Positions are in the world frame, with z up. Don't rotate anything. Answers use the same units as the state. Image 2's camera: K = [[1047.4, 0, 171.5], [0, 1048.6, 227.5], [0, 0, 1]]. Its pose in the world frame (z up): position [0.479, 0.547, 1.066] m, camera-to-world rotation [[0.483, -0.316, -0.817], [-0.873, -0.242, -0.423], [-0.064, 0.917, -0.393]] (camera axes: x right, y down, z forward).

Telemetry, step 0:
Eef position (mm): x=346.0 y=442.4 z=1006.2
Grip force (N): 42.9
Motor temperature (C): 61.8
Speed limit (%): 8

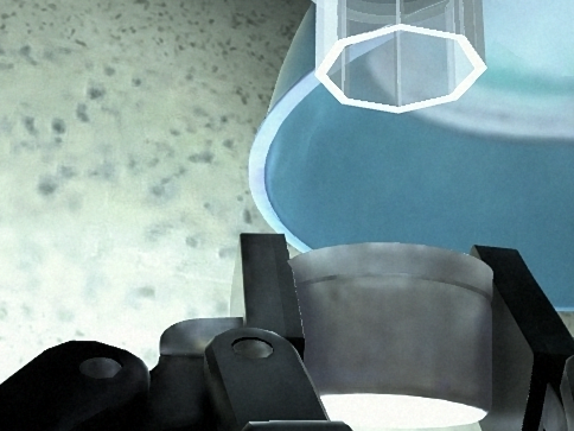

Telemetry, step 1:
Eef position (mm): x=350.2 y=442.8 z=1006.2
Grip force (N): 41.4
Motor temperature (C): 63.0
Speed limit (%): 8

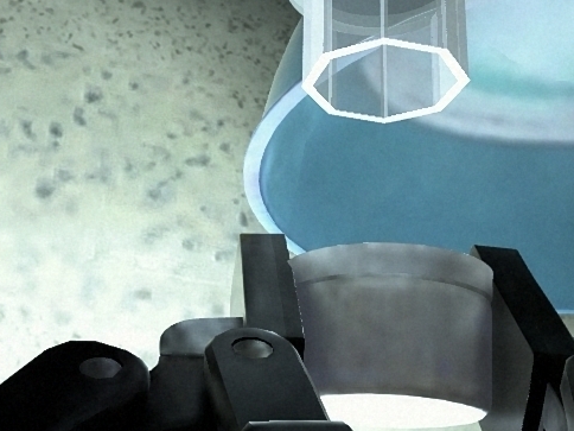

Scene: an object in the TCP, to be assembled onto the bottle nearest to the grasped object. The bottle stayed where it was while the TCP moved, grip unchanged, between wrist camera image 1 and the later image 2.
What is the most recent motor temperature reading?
63.0 C

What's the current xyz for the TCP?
x=350.2 y=442.8 z=1006.2

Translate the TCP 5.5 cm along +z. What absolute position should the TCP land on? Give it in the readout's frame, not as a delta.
x=350.2 y=442.8 z=1061.2
